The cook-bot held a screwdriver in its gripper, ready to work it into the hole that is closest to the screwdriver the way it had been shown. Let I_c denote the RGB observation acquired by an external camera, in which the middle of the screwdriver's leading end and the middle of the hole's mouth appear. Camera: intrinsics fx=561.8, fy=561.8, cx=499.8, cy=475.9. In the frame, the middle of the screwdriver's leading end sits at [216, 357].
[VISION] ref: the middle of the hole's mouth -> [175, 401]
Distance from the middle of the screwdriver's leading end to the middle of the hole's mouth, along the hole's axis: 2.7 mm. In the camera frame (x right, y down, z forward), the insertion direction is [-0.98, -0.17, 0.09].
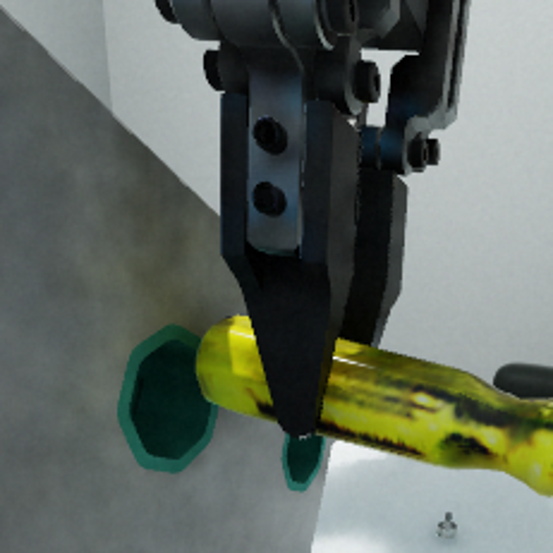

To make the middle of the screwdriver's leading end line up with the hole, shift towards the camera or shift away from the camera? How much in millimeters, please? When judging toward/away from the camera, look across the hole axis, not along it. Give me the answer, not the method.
8.3 mm towards

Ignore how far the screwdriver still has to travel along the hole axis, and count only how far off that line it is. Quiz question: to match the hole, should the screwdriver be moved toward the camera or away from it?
Toward it

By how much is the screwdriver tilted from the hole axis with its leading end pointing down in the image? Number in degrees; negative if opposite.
-6
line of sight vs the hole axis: 54°
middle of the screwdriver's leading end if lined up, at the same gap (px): [187, 403]
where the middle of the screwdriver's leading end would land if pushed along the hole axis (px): [205, 356]
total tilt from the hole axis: 6°
